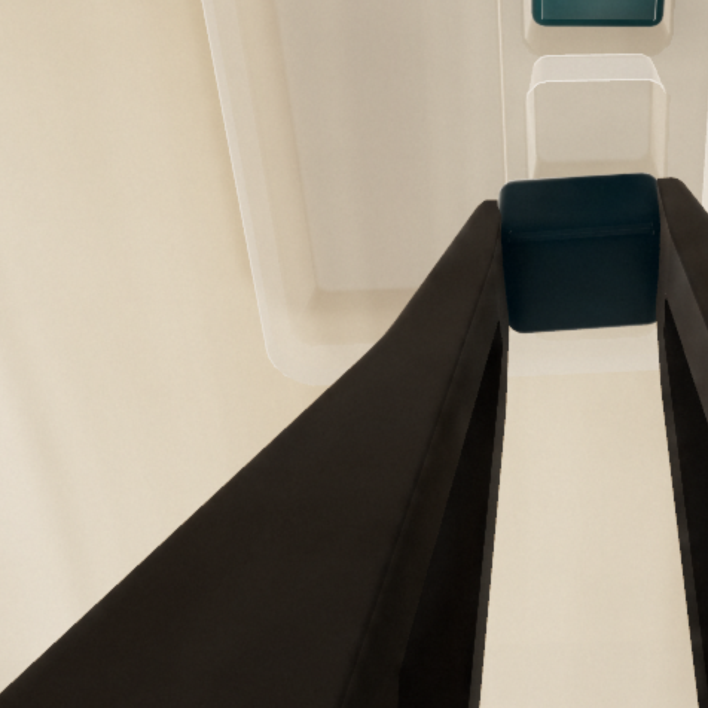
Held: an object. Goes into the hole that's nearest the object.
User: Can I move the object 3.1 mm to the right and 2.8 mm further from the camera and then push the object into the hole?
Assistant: No. Tilt the object's rear end 11° nearer to the camera, pivoting on its leading end. Turn it 3° clockwise, as seen from its rear end. Then make that move, and push it straight in.

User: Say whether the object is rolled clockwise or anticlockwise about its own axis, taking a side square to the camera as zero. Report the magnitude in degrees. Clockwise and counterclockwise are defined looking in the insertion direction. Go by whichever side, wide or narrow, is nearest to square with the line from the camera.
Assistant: 0°

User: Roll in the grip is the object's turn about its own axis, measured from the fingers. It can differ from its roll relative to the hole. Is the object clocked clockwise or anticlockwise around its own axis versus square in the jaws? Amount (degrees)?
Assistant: anticlockwise, 1°
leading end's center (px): (581, 224)
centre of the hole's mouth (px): (597, 146)
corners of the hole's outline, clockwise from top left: (525, 83), (669, 80), (663, 205), (528, 209)
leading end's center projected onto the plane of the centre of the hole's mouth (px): (576, 133)
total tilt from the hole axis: 11°
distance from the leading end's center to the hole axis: 4.2 mm
